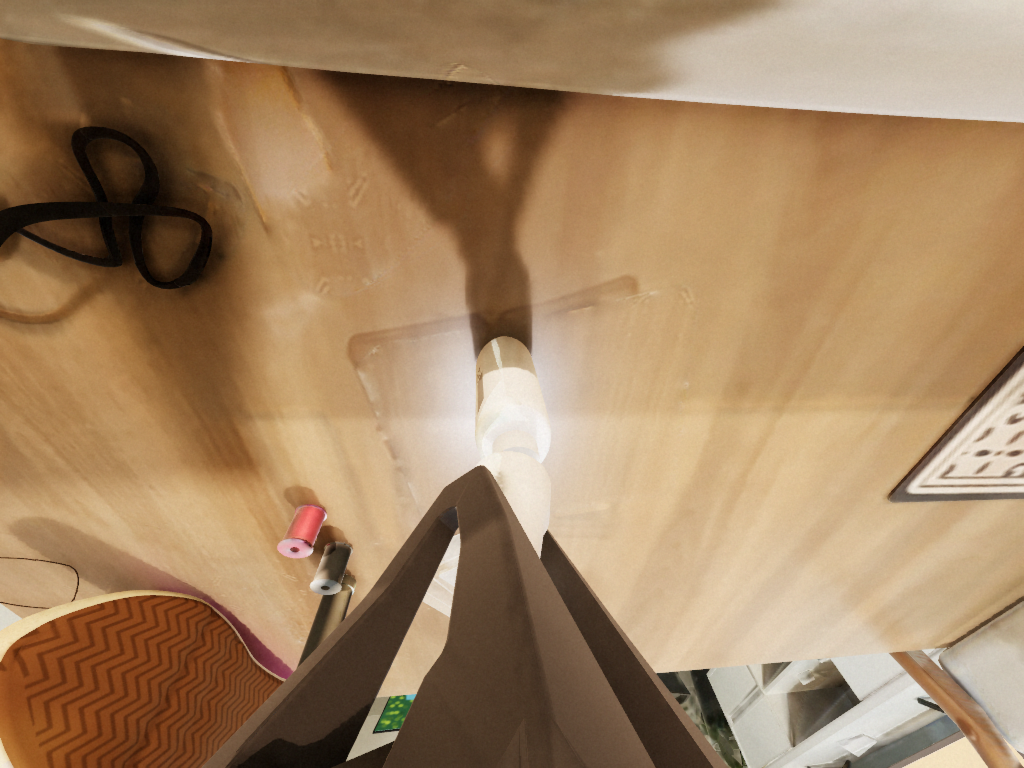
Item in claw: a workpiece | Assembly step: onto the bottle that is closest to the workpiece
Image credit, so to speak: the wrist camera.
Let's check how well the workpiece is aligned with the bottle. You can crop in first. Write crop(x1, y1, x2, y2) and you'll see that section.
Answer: crop(430, 420, 570, 560)
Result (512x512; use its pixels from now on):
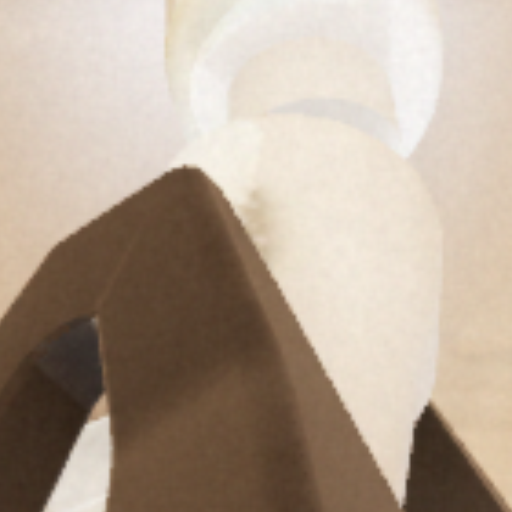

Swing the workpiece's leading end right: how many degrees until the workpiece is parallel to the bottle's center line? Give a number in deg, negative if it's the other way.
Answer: -10

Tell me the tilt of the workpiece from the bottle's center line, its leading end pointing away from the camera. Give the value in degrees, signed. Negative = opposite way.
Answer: 5

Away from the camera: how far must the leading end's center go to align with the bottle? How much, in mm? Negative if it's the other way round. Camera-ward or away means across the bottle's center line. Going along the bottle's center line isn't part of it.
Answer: 2

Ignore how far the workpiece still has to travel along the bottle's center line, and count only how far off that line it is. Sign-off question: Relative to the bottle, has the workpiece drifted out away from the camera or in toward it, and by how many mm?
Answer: In toward the camera, 2 mm
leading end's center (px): (297, 225)
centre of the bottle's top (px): (317, 163)
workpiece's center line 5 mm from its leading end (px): (291, 270)
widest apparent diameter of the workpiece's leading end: 290 px
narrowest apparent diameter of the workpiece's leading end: 213 px
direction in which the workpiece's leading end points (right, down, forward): [0.10, -0.48, 0.87]
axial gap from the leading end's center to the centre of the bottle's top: 9 mm
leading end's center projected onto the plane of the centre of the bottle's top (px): (289, 149)
